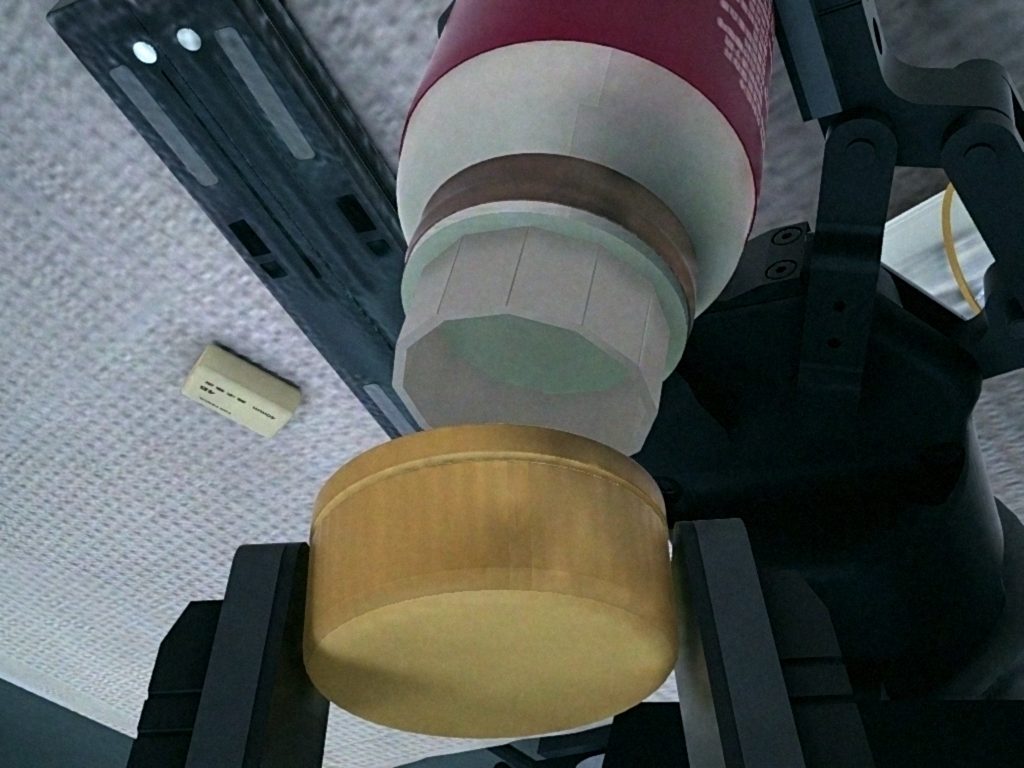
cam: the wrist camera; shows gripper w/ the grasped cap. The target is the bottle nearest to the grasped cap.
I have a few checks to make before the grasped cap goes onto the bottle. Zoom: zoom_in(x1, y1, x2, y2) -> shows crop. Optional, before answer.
zoom_in(140, 208, 700, 768)
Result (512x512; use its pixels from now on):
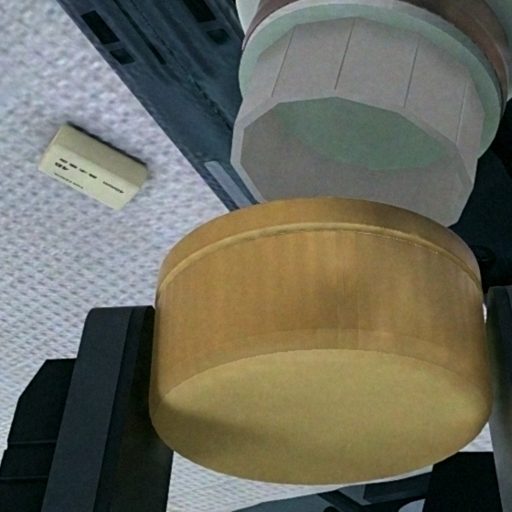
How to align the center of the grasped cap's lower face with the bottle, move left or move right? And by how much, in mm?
Left, 0.1 mm
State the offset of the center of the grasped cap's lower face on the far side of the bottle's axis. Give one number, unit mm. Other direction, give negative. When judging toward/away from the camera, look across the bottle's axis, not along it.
-0.8
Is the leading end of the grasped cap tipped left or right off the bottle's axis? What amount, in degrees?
Left, 14°
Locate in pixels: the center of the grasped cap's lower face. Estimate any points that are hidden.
(319,289)
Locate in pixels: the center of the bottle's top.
(348,174)
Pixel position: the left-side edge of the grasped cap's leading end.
(157,281)
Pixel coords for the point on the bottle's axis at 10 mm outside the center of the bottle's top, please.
(332,233)
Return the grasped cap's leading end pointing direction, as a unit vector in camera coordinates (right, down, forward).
[-0.03, -0.79, 0.61]
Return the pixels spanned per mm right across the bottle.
7.3
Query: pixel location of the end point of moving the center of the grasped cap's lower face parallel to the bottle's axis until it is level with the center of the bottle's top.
(349,171)
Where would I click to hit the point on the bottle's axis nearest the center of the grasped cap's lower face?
(317,292)
